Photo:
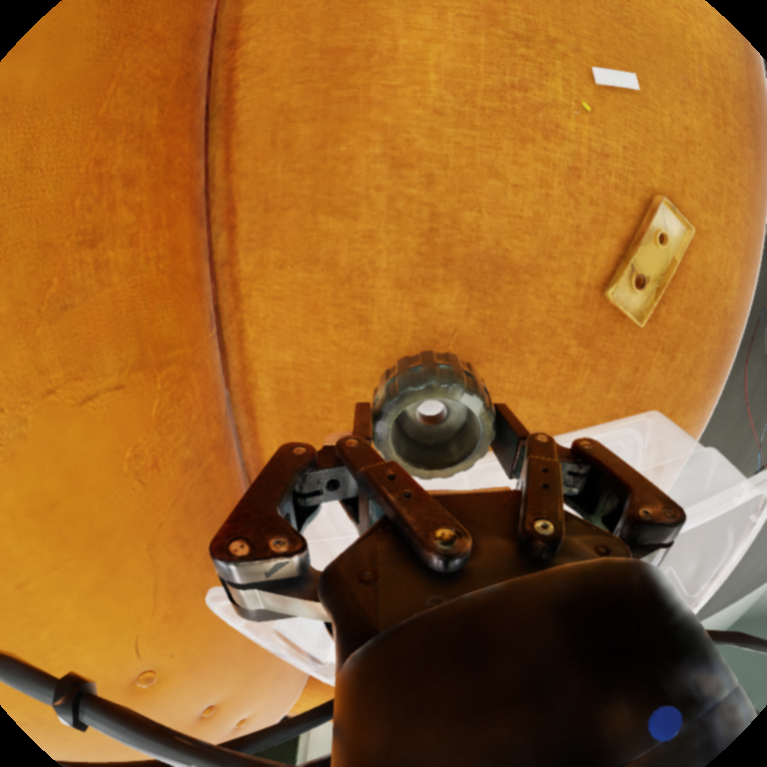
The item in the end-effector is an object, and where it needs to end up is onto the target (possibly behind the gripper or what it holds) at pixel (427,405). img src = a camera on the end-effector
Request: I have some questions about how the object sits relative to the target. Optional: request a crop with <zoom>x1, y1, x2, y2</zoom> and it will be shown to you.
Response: <zoom>340, 320, 520, 500</zoom>
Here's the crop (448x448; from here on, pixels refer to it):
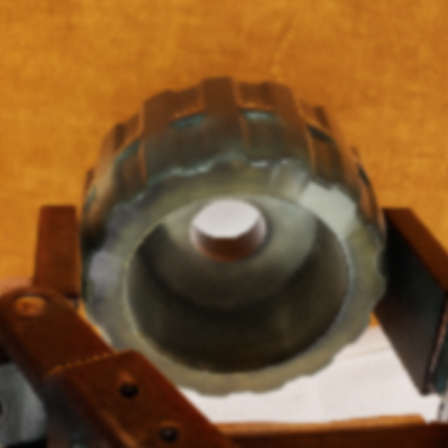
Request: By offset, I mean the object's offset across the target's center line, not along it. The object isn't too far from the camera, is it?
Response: No, it isn't.
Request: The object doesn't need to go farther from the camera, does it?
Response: Yes, it does.
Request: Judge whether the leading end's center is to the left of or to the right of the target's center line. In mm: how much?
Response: 1.6 mm right
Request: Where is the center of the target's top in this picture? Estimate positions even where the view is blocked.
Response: (218, 212)
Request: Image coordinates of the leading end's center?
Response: (225, 206)
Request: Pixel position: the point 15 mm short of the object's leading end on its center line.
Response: (230, 246)
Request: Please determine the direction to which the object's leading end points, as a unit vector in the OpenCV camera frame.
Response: [0.04, -0.48, 0.87]
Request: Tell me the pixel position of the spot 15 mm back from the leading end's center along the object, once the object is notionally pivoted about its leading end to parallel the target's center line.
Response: (231, 246)
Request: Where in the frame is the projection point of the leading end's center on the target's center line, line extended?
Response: (223, 248)
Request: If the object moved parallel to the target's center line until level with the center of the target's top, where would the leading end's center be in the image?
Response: (219, 171)
